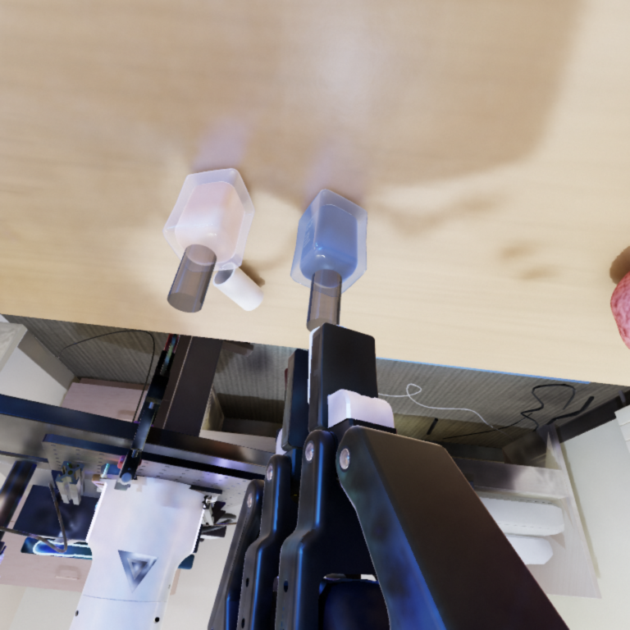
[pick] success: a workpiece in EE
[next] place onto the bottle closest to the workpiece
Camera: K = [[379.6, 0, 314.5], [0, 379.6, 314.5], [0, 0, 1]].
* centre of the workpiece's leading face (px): (331, 336)
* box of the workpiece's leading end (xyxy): [309, 324, 353, 347]
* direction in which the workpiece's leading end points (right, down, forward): [0.03, -0.82, 0.57]
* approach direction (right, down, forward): [0.09, -0.82, 0.56]
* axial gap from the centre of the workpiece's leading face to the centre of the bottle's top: 3.8 mm
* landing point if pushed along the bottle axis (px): (332, 328)
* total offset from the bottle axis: 3.7 mm
